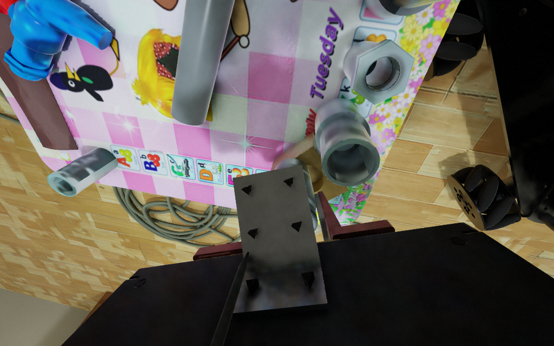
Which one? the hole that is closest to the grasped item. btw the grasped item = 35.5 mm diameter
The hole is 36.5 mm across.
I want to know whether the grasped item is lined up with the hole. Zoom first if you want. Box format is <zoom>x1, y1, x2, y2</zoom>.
<zoom>250, 120, 350, 220</zoom>
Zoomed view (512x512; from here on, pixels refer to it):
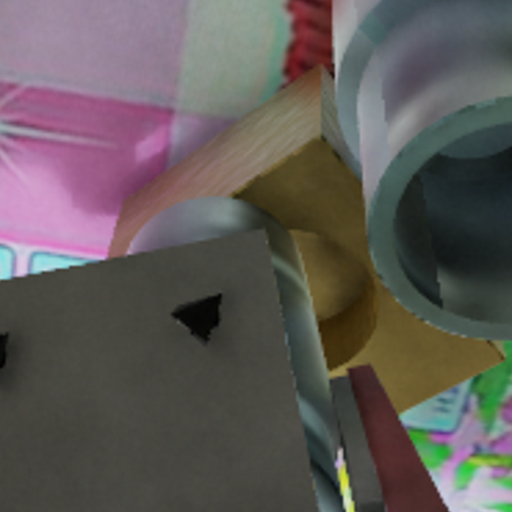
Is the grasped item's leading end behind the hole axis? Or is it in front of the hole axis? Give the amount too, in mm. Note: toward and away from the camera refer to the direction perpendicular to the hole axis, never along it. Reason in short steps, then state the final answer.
Leading end at [212, 279], hole at [286, 308]
Gap along the axis ≈ 3.1 mm
Pushed straight in, it lands at [213, 271]
Its miss has a component of 30.3 px toward the viewer
Scale that way ≈ 4.15 px/mm
Offset = 30.3 / 4.15 = 7.3 mm
=> 7.3 mm in front
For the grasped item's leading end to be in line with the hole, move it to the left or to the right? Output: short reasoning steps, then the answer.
Leading end at [212, 279], hole at [286, 308]
Gap along the axis ≈ 3.1 mm
Pushed straight in, it lands at [213, 271]
Its miss has a component of 75.1 px to the left
Scale that way ≈ 5.04 px/mm
Offset = 75.1 / 5.04 = 14.9 mm
=> right
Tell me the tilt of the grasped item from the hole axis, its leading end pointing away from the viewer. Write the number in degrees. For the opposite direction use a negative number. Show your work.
Leading end at [212, 279]
10 mm back along its center line: [214, 304]
If it were straight, that would be at [208, 308]
The difference has a component of 4.3 px toward the viewer
At about 4.35 px/mm, that's 4.3 / 4.35 = 1.0 mm
Its back end leans asin(1.0 / 10) = 6° that way, so its leading end points away from the viewer
=> 6
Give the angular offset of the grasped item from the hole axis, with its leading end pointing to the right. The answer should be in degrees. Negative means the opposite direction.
-6
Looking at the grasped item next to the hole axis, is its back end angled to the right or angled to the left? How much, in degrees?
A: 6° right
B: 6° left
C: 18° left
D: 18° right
A
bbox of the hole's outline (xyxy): [195, 229, 378, 379]
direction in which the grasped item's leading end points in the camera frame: [0.03, -0.46, 0.89]
